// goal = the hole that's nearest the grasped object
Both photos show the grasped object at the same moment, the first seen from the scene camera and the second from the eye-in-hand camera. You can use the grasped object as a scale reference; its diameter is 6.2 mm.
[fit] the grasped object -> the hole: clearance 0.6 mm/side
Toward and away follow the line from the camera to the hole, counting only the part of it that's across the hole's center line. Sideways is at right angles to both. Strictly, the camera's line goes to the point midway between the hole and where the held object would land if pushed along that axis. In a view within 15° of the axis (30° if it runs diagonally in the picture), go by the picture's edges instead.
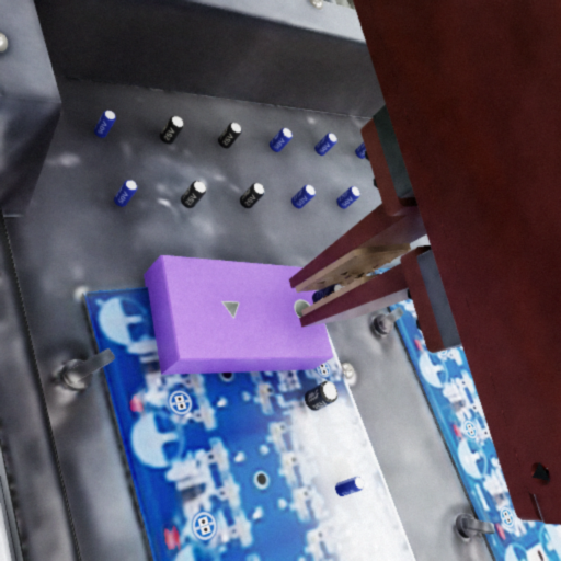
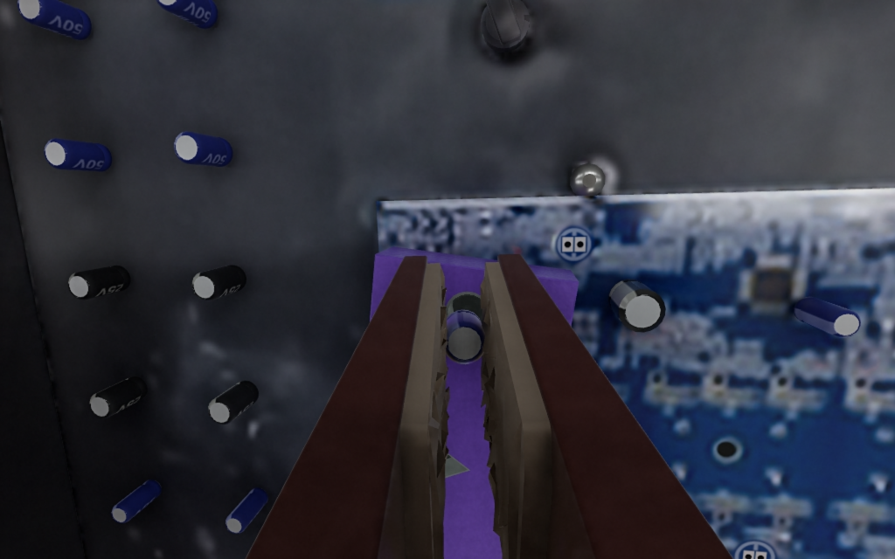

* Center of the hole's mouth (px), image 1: (303, 310)
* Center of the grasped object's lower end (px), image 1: (317, 300)
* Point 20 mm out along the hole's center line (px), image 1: (336, 286)
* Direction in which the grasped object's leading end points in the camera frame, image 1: [-0.65, 0.32, 0.69]
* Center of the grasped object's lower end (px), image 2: (463, 328)
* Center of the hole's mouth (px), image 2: (467, 314)
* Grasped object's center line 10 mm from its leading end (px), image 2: (464, 342)
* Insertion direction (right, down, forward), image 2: [0.15, -0.18, 0.97]
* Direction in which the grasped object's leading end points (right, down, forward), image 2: [0.01, -0.09, 1.00]
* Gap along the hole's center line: 8.7 mm
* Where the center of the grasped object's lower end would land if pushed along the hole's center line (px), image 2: (468, 314)
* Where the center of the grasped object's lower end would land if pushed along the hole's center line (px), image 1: (303, 310)
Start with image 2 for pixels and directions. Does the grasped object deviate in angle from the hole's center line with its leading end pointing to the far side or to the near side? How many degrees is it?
8° to the far side
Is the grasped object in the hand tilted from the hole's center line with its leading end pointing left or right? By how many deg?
5° left
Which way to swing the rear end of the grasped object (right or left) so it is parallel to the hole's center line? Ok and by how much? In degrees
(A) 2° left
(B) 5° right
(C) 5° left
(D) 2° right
C
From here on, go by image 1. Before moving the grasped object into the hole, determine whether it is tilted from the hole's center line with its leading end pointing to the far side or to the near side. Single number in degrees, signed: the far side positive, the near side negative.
-2
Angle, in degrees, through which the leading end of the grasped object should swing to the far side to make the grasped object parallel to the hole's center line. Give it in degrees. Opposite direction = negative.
2
